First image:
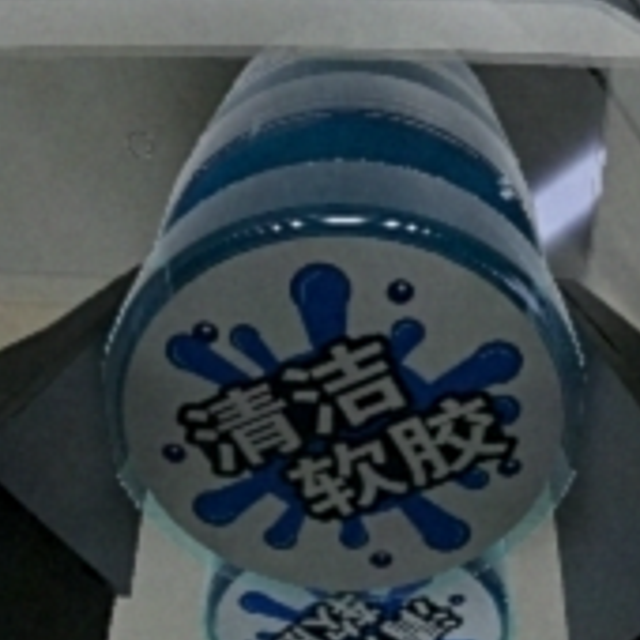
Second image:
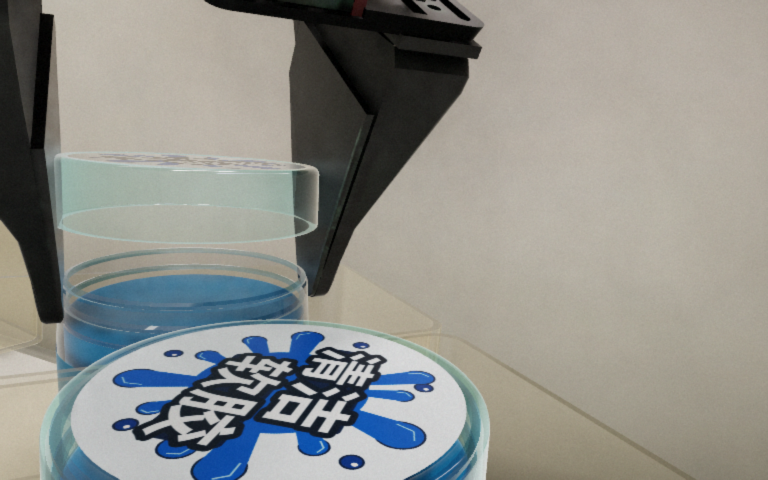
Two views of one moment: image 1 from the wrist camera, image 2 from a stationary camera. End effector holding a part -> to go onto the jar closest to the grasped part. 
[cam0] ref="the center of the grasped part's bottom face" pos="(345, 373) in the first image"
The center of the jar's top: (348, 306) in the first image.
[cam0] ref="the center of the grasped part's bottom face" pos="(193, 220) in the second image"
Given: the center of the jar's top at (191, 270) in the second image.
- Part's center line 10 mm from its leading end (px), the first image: (343, 413)
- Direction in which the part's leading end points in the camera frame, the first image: [-0.02, -0.35, 0.94]
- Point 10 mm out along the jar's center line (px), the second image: (191, 234)
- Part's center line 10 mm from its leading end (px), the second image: (193, 182)
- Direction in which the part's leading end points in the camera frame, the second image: [-0.07, 0.98, 0.17]
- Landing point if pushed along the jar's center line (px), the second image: (193, 273)
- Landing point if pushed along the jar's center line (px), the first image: (348, 323)

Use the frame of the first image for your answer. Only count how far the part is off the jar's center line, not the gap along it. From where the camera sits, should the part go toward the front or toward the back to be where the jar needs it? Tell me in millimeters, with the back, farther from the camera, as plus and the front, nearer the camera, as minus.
-3.1 mm

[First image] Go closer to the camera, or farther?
Closer.

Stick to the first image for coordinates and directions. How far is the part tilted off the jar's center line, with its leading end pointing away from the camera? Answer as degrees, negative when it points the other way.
1

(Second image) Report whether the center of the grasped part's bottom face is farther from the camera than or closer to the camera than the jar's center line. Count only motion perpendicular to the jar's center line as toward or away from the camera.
Closer
